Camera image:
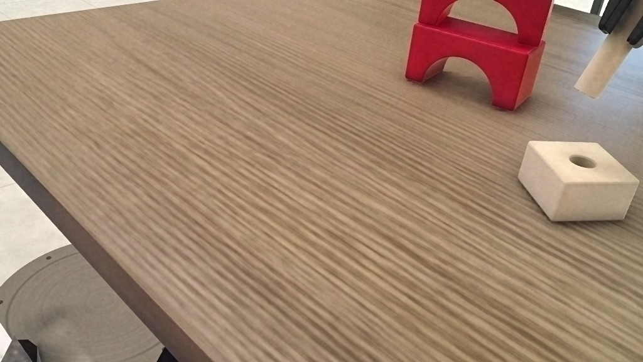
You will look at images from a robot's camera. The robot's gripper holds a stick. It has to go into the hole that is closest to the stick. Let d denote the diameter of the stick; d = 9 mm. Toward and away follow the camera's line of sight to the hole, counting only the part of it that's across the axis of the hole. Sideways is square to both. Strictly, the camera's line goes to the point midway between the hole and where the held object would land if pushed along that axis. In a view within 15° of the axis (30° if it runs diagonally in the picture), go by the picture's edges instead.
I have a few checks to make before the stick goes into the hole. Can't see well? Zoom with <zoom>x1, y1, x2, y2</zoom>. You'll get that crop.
<zoom>433, 30, 643, 240</zoom>
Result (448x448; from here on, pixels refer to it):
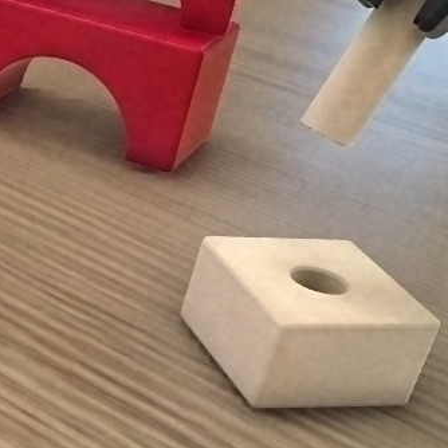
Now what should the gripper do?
Tilt the stick's top 14° to the left and 16° nearer to the camera, pivoting on its lower end. Shift the stick 6.8 mm to the right and 3.8 mm nearer to the camera. Then slide it straight in.
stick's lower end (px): (324, 135)
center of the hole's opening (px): (320, 278)
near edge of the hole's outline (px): (316, 290)
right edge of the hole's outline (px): (349, 287)
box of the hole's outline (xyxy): [291, 265, 349, 292]
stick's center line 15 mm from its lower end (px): (379, 52)
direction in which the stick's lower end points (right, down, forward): [-0.42, 0.83, 0.37]
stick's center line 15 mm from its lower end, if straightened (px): (354, 47)
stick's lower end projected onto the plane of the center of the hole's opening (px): (282, 258)
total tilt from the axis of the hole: 21°
